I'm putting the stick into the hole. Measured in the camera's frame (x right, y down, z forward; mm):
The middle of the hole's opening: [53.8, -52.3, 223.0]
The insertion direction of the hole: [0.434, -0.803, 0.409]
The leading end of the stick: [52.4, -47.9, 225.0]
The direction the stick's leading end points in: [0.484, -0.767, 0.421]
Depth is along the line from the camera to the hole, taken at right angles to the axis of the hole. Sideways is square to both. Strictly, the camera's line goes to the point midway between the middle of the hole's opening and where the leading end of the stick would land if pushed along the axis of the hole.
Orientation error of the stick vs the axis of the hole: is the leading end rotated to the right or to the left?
right
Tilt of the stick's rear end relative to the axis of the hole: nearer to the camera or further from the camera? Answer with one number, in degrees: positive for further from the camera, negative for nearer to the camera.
-1
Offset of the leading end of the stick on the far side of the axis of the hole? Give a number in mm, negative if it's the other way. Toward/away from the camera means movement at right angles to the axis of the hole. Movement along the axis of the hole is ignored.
3.8
